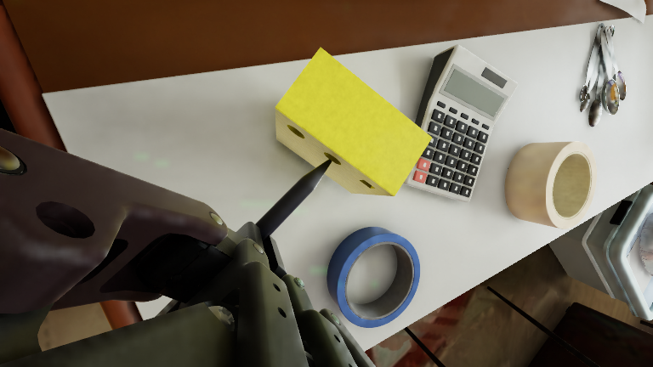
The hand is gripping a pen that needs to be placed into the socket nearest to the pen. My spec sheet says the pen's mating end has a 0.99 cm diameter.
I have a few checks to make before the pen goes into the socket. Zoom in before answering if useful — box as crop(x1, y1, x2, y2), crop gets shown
crop(270, 130, 370, 230)
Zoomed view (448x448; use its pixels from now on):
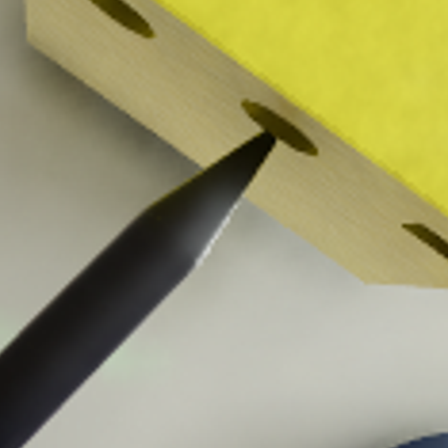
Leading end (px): (269, 136)
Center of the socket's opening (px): (279, 128)
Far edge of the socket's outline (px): (273, 136)
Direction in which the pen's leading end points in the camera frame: [0.66, -0.70, 0.27]
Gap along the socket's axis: 2.3 mm
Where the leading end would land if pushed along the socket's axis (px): (279, 122)
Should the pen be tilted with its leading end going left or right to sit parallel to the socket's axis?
Left
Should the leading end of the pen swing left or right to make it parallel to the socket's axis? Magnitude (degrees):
9 degrees left
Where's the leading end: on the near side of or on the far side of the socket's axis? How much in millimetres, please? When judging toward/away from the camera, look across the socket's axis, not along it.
Hard to tell from this view: somewhere between 9.0 mm to the near side and 1.0 mm to the far side. A closer look or another angle would help.
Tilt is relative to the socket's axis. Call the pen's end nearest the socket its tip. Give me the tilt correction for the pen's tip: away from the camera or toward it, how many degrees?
Toward the camera, 8°
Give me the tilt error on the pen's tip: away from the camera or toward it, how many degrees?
Away from the camera, 8°
